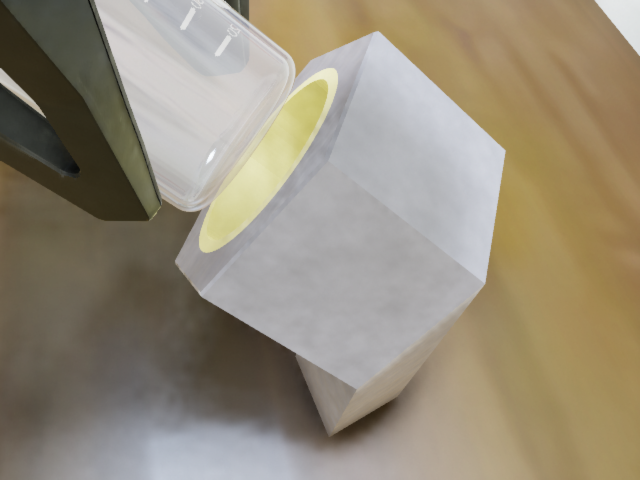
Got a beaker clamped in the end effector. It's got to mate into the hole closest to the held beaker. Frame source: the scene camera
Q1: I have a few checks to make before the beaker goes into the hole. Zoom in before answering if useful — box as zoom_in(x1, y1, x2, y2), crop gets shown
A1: zoom_in(60, 0, 390, 330)
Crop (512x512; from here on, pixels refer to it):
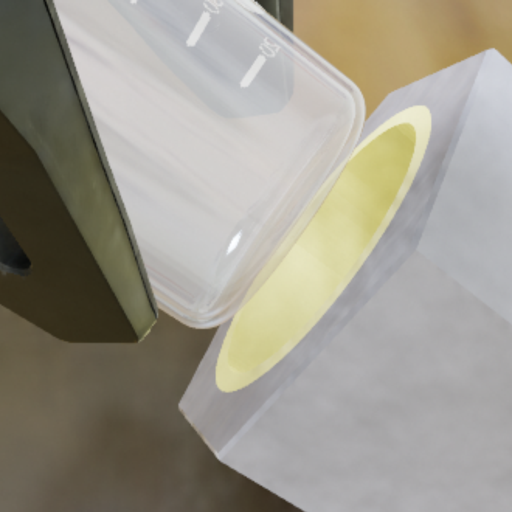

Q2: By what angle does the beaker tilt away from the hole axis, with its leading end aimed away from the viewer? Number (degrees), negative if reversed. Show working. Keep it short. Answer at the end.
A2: If it were straight, the beaker would be seen about 79° from end-on
It's seen about 83° from end-on
Its rear end leans 83 - 79 = 4° away from the viewer, so its leading end points toward the viewer
=> -4

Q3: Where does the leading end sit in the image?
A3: [292, 221]

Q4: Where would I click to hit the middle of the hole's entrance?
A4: [316, 245]

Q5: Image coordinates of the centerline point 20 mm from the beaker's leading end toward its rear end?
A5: [171, 134]

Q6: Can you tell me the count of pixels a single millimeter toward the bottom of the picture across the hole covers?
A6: 6.9

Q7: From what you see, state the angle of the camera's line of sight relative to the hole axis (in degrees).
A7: 77

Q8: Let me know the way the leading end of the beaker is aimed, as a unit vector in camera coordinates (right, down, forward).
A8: [0.78, 0.54, 0.31]

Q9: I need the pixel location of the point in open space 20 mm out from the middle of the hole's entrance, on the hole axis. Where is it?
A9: [200, 159]

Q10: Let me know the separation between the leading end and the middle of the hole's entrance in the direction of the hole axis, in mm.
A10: 5.0

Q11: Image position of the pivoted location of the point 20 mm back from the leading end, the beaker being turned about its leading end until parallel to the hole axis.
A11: [172, 132]

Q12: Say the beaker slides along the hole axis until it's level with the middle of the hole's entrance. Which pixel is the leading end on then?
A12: [319, 242]
